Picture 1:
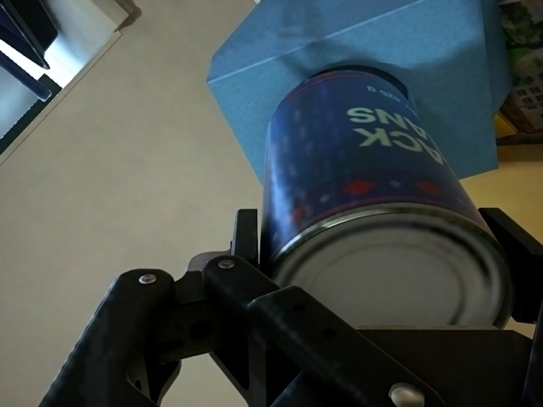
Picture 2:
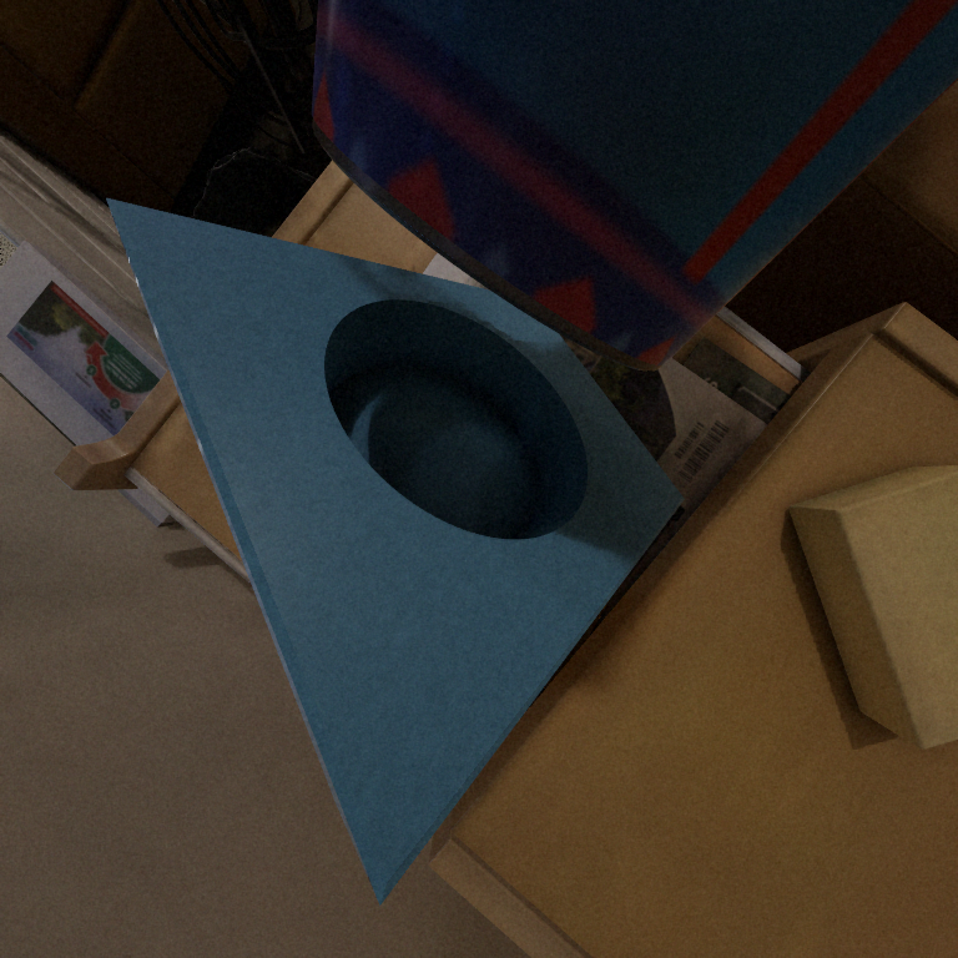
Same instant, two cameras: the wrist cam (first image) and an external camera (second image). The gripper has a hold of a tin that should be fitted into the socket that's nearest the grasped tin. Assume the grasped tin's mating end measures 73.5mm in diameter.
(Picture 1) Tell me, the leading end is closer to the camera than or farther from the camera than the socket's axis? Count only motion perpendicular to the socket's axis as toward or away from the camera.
Closer

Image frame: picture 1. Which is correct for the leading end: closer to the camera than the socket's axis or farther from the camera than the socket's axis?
Closer

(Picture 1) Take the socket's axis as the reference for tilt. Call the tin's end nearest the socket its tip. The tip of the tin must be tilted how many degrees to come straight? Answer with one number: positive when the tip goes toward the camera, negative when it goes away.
+8°

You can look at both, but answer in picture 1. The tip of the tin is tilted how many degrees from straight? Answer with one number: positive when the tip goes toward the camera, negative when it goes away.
-8°

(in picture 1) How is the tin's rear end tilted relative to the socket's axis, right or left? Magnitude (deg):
2 degrees right

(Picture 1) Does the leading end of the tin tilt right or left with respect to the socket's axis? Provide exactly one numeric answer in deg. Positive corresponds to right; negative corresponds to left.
-2

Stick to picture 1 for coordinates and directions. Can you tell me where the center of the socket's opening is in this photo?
(345, 131)

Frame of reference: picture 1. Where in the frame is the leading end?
(340, 143)

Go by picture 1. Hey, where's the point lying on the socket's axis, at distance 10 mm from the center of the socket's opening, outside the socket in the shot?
(347, 141)

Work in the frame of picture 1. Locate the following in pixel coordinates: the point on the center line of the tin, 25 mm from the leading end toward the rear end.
(346, 168)

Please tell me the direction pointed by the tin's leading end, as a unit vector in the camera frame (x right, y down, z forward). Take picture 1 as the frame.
[0.01, -0.55, 0.84]

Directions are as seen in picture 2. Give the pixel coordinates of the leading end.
(515, 257)

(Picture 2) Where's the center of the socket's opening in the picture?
(483, 402)

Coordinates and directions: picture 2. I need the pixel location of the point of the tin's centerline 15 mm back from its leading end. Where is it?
(562, 162)

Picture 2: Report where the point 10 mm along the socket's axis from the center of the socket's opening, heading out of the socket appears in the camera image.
(503, 376)

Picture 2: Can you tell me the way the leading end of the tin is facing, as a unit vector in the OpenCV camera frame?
[-0.46, 0.60, 0.66]

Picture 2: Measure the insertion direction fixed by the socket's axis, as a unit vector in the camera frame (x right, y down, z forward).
[-0.50, 0.48, 0.72]

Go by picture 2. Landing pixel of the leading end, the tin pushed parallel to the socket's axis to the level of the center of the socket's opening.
(453, 365)

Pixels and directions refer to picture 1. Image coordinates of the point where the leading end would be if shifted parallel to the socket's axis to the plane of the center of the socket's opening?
(334, 112)
